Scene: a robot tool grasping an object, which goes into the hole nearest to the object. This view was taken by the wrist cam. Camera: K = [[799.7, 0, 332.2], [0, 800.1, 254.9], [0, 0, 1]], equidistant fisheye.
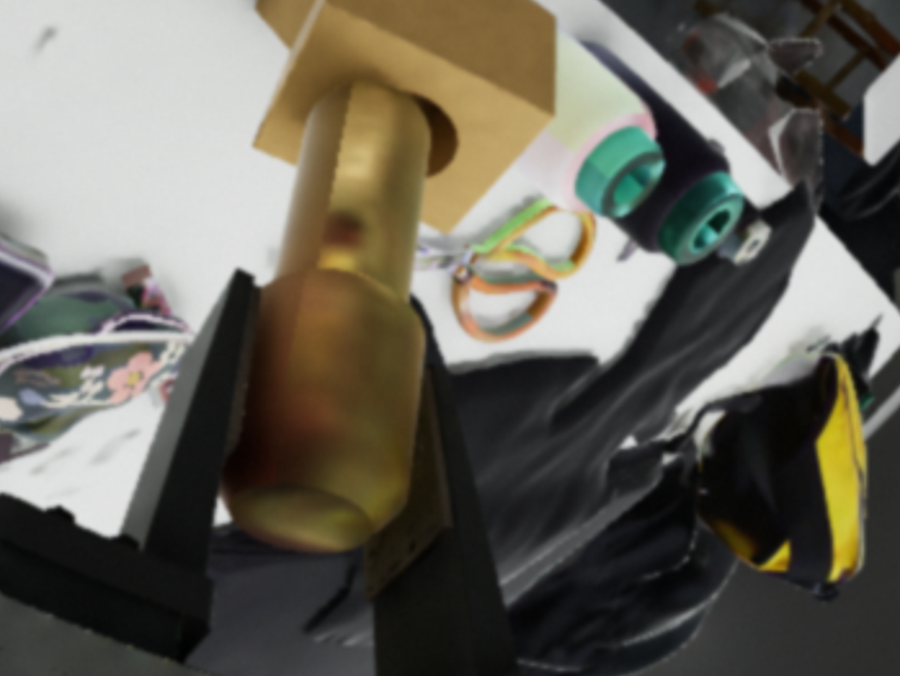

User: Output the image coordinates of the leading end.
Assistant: [368, 131]

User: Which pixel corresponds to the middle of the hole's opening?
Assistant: [395, 137]

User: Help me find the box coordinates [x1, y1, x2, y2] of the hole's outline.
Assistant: [333, 88, 457, 181]

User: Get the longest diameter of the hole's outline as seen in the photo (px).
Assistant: 126 px

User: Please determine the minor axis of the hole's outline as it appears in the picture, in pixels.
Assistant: 91 px

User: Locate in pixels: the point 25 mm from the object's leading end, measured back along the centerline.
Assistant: [359, 189]

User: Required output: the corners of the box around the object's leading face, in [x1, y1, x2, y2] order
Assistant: [309, 79, 429, 178]

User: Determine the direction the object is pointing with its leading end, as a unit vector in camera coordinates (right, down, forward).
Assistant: [0.13, -0.68, 0.72]

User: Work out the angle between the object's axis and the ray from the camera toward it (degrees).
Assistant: 35 degrees

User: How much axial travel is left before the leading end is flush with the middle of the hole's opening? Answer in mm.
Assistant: 3.3 mm

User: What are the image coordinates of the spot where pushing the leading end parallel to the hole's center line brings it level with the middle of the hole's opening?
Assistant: [371, 123]

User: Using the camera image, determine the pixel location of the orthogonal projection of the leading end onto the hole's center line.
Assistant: [393, 145]

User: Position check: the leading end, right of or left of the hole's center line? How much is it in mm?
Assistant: left, 7.3 mm

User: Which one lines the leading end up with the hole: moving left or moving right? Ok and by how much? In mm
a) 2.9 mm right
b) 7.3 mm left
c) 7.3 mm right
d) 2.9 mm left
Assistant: c

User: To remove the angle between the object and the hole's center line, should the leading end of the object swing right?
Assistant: yes

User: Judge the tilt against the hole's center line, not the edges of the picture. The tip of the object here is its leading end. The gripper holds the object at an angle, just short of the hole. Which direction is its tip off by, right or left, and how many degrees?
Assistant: Left, 3 degrees

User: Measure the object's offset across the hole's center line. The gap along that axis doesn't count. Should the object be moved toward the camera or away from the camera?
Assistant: away from the camera

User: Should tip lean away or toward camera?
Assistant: toward
